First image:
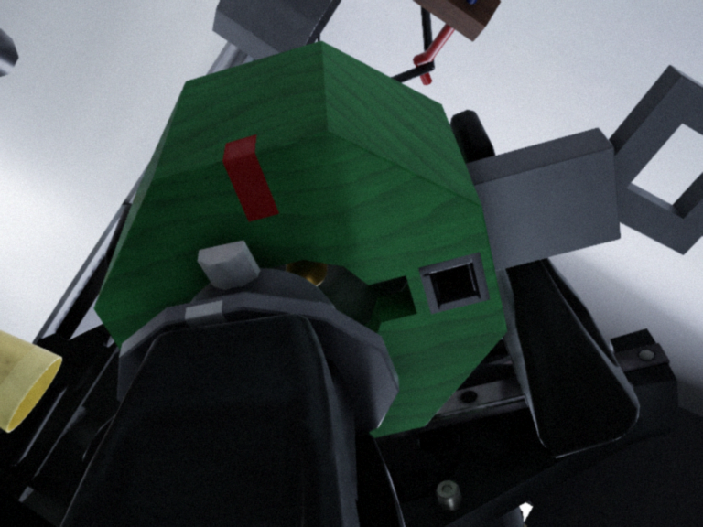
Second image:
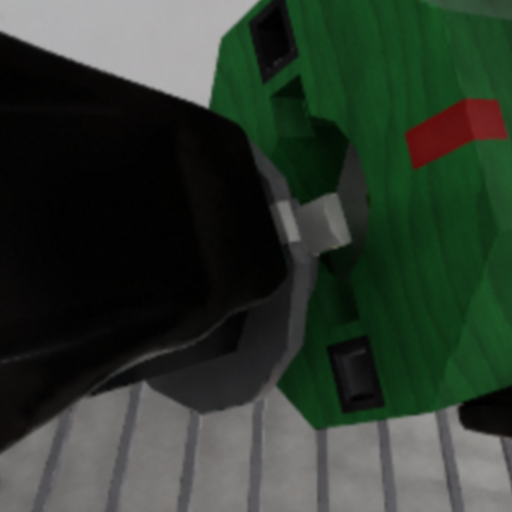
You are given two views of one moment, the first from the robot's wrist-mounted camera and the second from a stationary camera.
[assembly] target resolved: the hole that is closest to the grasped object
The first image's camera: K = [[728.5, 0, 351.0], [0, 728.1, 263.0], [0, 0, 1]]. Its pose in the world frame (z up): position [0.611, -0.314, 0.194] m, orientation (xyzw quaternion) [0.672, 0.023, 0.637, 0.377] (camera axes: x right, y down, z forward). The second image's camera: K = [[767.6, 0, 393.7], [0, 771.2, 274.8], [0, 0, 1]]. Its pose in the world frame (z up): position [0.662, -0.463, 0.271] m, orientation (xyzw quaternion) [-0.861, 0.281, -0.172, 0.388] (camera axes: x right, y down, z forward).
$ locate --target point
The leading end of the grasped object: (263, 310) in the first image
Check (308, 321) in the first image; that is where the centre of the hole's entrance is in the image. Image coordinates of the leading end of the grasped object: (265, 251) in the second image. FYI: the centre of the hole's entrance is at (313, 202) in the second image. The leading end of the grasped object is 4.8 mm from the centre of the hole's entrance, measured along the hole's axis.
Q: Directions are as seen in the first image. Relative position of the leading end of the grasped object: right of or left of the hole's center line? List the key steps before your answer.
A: Leading end at (263, 310), hole at (308, 321)
Gap along the axis ≈ 4.8 mm
Pushed straight in, it lands at (265, 292)
Its miss has a component of 43.9 px left
Scale that way ≈ 5.92 px/mm
Offset = 43.9 / 5.92 = 7.4 mm
So: left
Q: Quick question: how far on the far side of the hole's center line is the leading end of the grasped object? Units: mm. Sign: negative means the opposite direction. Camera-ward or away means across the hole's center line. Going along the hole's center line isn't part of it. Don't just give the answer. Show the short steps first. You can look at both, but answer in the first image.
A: The first image: leading end at (263, 310), hole at (308, 321)
The second image: leading end at (265, 251), hole at (313, 202)
Let g be the gap along the axis, d the offset away from the first image's camera, and s the offset to the right in the first image
s ≈ -7.4 mm
In the first image it looks -1.8 mm out along the axis: 0.64 g + 0.76 d + 0.03 s = -1.8
In the second image it looks 7.8 mm out along the axis: 0.8 g - 0.6 d - 0.05 s = 7.8
Solving: g = 4.7 mm, d = -6.1 mm
So: -6.1
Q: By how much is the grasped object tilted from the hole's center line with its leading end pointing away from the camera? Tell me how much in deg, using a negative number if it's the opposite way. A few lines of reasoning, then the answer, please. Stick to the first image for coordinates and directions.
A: Leading end at (263, 310)
10 mm back along its center line: (260, 362)
If it were straight, that would be at (260, 353)
The difference has a component of 10.5 px farther from the camera
At about 4.89 px/mm, that's 10.5 / 4.89 = 2.1 mm
Its rear end leans asin(2.1 / 10) = 12° that way, so its leading end points closer to the camera
So: -12
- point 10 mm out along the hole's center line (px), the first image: (308, 361)
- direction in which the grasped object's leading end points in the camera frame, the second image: [0.57, -0.15, 0.81]
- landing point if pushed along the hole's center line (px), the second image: (291, 248)
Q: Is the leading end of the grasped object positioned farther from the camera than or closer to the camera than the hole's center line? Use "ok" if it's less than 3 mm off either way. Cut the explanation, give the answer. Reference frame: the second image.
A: farther
